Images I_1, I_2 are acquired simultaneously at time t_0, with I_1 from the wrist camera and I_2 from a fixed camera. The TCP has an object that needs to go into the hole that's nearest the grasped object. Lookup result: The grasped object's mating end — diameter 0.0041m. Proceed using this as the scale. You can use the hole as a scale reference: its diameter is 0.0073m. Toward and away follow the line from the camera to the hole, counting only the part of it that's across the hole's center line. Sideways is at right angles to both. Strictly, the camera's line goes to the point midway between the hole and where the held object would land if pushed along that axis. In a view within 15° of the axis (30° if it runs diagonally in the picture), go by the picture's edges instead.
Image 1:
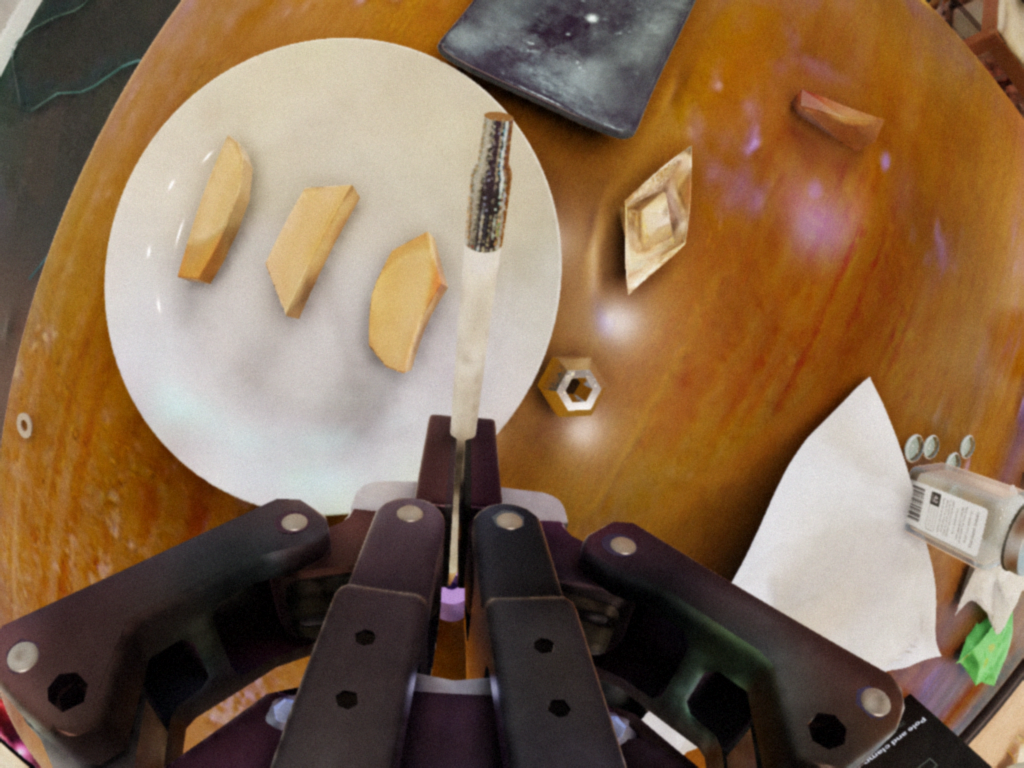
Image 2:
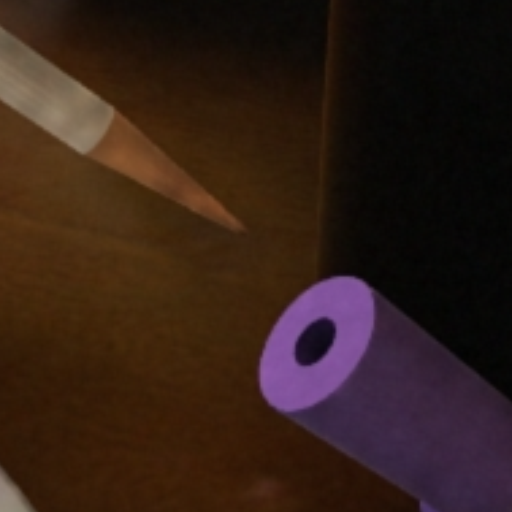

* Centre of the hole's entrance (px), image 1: (451, 581)
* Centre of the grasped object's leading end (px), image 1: (449, 584)
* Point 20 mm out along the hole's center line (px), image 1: (451, 568)
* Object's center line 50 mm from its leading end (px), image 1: (454, 532)
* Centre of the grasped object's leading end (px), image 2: (247, 233)
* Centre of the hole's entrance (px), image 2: (314, 341)
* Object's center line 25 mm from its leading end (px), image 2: (63, 106)
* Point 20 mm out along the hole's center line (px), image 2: (204, 262)
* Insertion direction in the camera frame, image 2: [0.62, 0.47, 0.62]
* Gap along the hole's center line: 19.6 mm
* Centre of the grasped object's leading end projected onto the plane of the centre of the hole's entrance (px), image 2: (354, 316)
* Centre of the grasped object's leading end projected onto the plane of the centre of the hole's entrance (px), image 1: (449, 596)
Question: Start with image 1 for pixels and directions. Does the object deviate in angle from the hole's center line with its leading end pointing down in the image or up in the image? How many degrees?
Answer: Down, 4°
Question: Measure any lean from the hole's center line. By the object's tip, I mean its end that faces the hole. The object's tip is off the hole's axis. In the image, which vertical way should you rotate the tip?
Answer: Up
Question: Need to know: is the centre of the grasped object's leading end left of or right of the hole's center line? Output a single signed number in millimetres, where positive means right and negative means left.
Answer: -0.4
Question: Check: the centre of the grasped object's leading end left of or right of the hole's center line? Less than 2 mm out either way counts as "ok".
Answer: ok
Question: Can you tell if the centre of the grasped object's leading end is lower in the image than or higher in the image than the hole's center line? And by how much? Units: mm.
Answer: Lower, 6.8 mm
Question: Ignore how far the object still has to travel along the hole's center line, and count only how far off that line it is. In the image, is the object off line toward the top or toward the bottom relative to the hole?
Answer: Toward the bottom
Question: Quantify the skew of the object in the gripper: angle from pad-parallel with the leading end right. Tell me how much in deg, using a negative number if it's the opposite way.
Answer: 0
